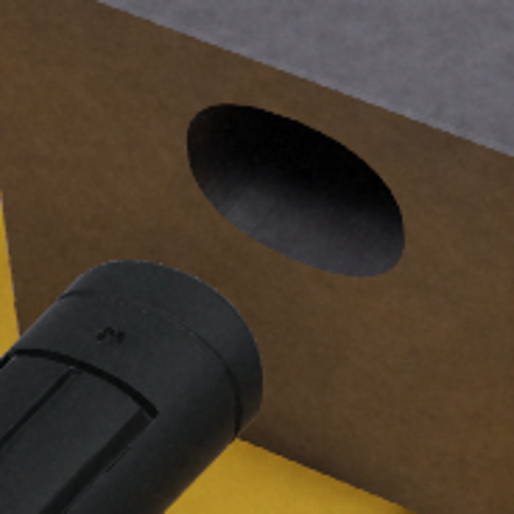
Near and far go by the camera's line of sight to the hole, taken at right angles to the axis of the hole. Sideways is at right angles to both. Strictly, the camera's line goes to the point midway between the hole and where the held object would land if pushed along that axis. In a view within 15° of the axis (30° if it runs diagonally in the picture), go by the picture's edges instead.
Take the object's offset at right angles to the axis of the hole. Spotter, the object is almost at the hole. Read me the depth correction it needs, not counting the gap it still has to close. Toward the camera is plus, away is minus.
-5 mm
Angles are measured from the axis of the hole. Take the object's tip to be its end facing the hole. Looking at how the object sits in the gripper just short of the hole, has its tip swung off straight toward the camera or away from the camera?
Its tip has swung 7.8° away from the camera.
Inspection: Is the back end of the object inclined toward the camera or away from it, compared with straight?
The back end is inclined 7.8° toward the camera.
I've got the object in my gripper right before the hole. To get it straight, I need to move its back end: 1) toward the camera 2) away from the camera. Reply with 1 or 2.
2
